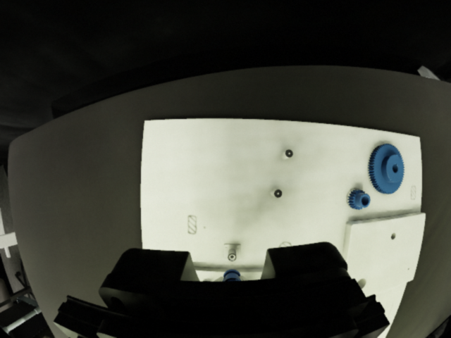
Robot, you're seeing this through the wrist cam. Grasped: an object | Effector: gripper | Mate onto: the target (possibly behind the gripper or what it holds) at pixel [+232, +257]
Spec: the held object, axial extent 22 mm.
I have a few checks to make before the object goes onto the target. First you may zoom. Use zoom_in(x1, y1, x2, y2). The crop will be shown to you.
zoom_in(190, 220, 290, 320)
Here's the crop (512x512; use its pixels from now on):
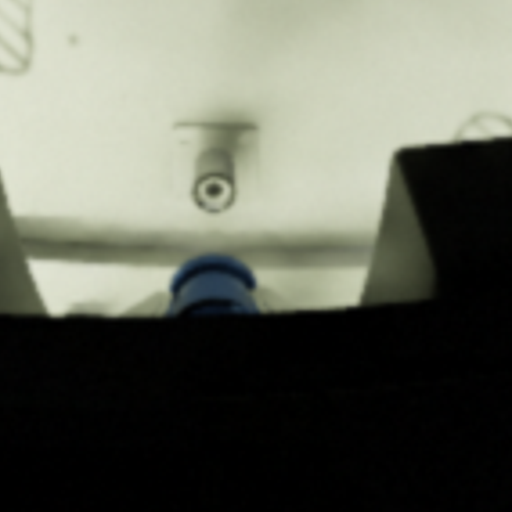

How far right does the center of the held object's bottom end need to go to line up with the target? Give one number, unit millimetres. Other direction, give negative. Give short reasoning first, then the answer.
Leading end at (213, 290), target at (214, 193)
Gap along the axis ≈ 31.4 mm
Pushed straight on, it lands at (213, 216)
Its miss has a component of 1.0 px left
Scale that way ≈ 5.23 px/mm
Offset = 1.0 / 5.23 = 0.2 mm
Answer: 0.2

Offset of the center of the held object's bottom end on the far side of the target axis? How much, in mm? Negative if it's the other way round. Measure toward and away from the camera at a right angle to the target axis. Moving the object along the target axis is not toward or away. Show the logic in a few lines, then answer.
Leading end at (213, 290), target at (214, 193)
Gap along the axis ≈ 31.4 mm
Pushed straight on, it lands at (213, 216)
Its miss has a component of 22.5 px away from the camera
Scale that way ≈ 4.65 px/mm
Offset = 22.5 / 4.65 = 4.8 mm
Answer: 4.8

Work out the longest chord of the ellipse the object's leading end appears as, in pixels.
90

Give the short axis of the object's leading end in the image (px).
74

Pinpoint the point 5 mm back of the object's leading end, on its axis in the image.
(213, 304)

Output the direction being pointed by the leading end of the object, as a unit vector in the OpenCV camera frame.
[0.01, 0.04, 1.00]

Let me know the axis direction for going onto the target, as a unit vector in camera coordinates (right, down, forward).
[0.03, 0.05, 1.00]

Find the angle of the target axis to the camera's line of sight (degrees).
23

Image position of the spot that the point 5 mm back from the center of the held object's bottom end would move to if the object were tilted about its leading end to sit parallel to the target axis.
(213, 304)
